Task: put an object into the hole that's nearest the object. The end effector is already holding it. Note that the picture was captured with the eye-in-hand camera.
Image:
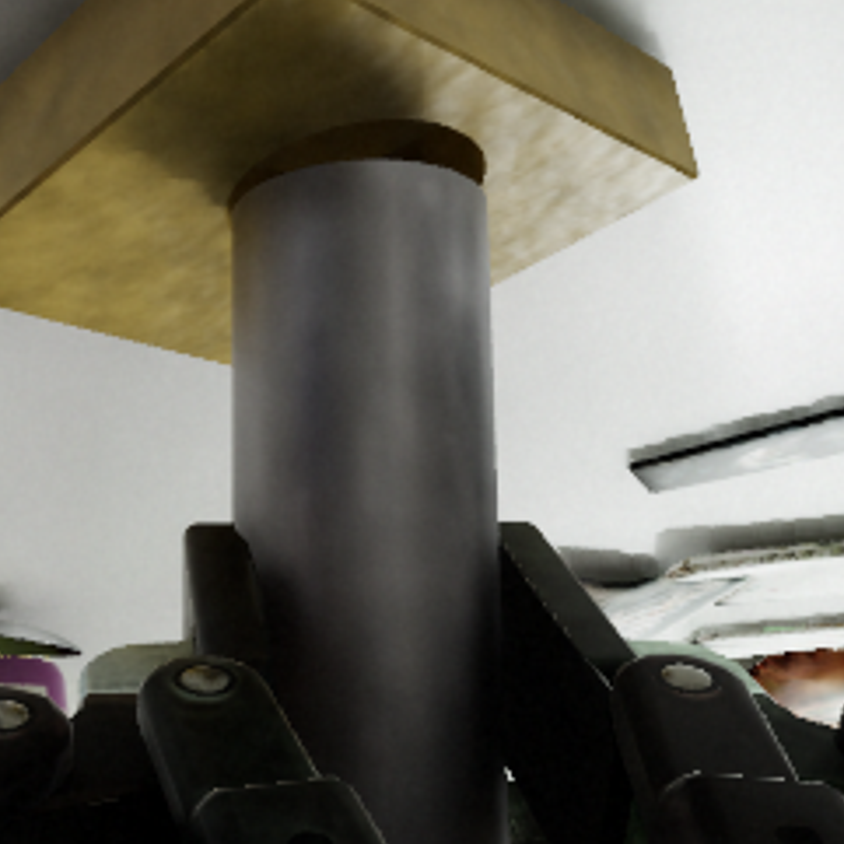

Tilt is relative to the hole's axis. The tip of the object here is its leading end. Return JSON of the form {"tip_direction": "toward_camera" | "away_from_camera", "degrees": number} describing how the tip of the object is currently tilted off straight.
{"tip_direction": "toward_camera", "degrees": 6}
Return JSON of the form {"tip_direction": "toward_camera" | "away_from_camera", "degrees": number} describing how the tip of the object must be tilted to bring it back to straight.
{"tip_direction": "away_from_camera", "degrees": 6}
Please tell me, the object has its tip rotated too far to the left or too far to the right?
Too far to the right.
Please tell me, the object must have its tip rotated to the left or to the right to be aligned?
To the left.
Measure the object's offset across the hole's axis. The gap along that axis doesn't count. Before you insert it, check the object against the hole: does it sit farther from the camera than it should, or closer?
Closer
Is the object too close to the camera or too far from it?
Too close
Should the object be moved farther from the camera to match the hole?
Yes
